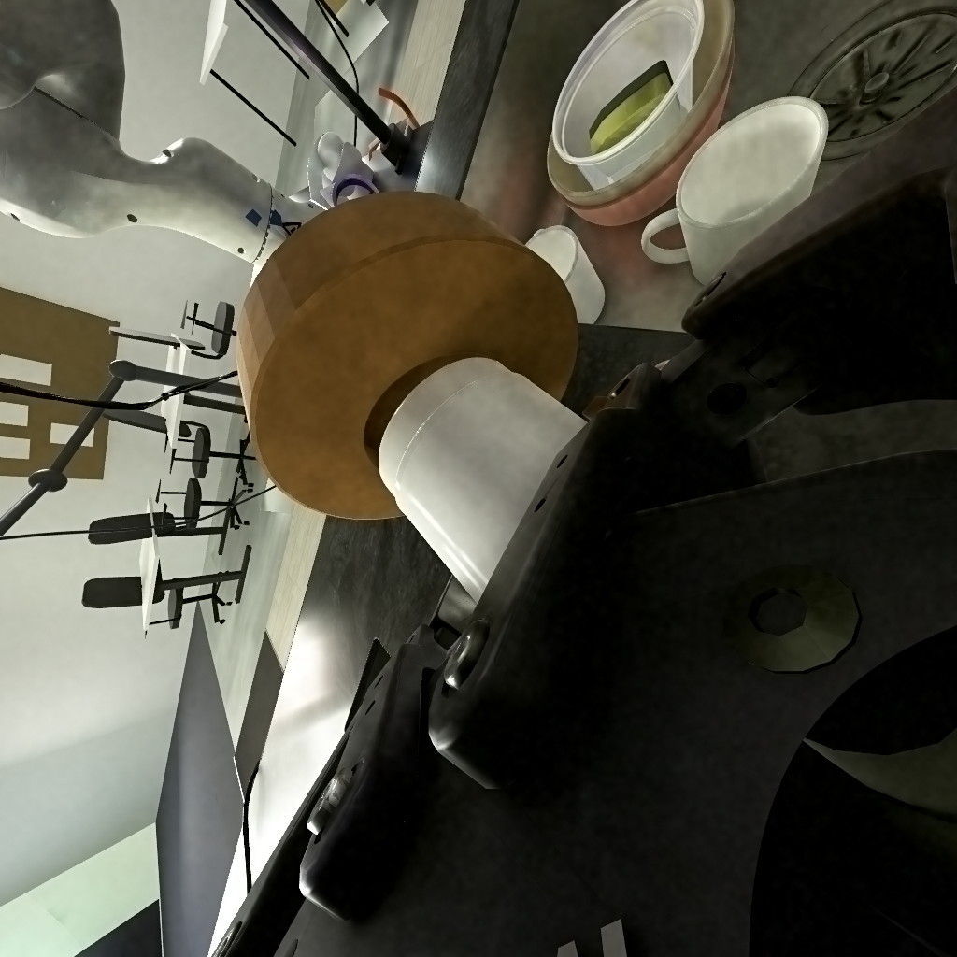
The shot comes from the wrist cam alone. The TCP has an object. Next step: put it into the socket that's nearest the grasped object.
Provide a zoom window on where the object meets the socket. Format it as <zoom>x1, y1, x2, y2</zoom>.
<zoom>310, 240, 600, 530</zoom>
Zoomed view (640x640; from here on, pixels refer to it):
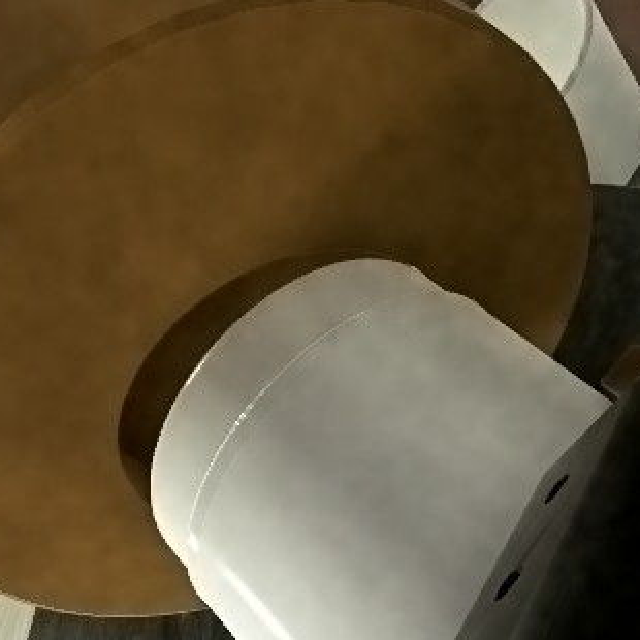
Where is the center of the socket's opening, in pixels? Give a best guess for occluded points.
(297, 409)
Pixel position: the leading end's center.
(306, 422)
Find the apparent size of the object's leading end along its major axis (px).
359 px
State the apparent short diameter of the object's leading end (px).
207 px
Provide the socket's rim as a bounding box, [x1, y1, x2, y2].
[117, 247, 448, 526]
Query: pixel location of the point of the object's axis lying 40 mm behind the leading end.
(453, 562)
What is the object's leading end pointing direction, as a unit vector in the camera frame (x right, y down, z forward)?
[-0.65, -0.64, 0.40]
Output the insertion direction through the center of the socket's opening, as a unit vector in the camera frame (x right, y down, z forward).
[-0.48, -0.75, 0.46]
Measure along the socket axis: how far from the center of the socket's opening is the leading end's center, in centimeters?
0.7 cm
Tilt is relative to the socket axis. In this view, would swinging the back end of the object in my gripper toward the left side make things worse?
No
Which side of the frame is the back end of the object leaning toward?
Right
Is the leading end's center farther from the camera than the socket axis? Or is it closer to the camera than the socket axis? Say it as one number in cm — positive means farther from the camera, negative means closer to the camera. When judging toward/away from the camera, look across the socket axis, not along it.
-0.4
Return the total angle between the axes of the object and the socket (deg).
12°
